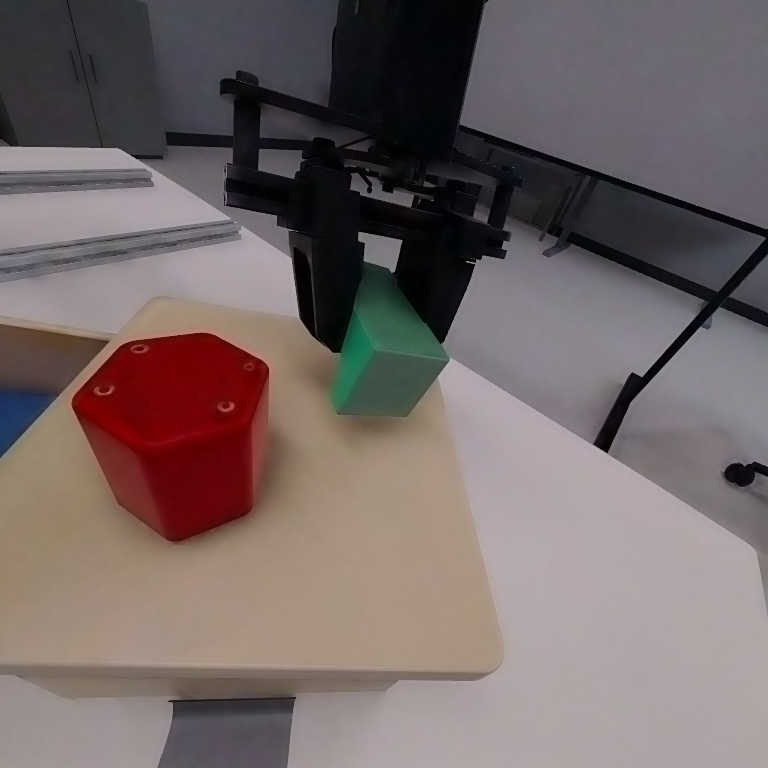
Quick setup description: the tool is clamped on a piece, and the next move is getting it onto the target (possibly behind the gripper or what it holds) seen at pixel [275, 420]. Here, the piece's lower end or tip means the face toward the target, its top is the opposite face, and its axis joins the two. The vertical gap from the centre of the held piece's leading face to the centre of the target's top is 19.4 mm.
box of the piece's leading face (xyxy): [300, 311, 407, 418]
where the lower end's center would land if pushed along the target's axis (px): [343, 395]
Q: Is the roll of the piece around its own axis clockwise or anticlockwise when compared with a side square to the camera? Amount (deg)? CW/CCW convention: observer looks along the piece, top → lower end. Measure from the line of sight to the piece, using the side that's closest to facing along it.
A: anticlockwise, 33 degrees
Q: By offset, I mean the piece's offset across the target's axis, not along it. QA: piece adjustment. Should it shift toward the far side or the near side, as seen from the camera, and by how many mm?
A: Near side, 18.4 mm
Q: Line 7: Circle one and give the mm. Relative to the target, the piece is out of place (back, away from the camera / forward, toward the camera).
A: Back, away from the camera, 18.4 mm
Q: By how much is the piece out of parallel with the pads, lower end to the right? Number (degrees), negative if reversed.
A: -7
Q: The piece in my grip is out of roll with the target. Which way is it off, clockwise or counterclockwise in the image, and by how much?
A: Counterclockwise, by 20°.
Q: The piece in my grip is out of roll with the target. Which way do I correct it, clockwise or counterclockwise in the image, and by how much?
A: Clockwise, by 20°.
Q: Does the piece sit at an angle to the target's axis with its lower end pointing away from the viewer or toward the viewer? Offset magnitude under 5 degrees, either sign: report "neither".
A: neither
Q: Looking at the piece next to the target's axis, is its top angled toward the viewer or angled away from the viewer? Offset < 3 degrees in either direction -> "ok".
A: ok
